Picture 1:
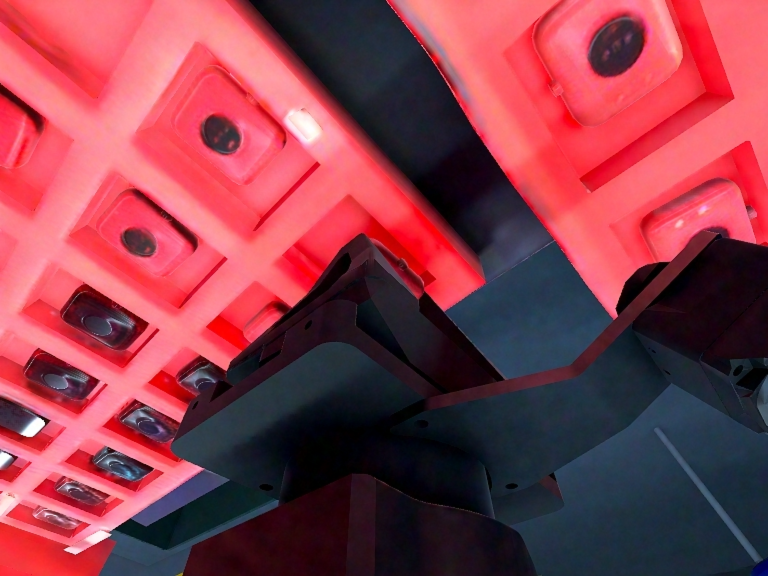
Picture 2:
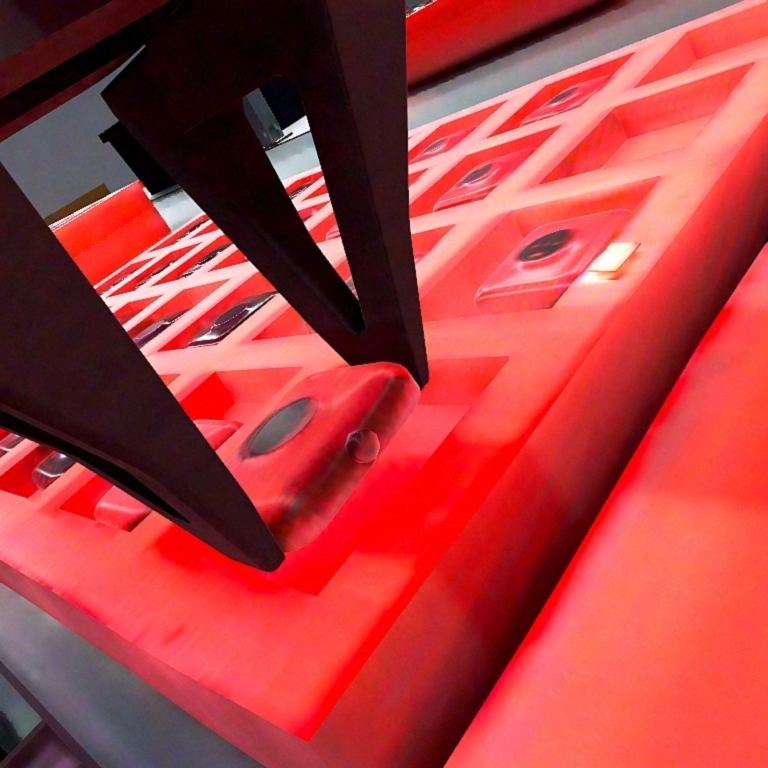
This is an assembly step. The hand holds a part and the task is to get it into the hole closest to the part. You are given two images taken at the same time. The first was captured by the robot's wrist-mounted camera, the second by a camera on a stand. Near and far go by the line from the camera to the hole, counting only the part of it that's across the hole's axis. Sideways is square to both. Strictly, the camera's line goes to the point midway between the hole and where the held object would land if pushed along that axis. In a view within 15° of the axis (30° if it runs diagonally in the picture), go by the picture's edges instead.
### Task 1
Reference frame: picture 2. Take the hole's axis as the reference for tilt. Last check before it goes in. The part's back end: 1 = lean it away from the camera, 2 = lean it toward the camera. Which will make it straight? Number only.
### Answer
2
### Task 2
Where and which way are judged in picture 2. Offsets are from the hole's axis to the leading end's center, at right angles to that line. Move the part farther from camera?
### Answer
Yes
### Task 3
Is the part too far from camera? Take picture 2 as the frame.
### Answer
No
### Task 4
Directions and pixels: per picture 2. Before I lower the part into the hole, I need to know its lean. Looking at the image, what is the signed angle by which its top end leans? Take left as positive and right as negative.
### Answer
5°
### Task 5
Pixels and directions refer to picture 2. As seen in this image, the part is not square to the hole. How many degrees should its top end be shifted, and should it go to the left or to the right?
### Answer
5 degrees, to the right
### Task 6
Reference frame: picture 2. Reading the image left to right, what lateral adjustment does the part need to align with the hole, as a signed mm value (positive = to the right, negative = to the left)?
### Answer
+5.2 mm
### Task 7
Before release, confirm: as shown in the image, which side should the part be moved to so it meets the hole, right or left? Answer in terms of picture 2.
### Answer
Right
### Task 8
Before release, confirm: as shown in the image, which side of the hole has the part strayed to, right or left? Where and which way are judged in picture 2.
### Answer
Left
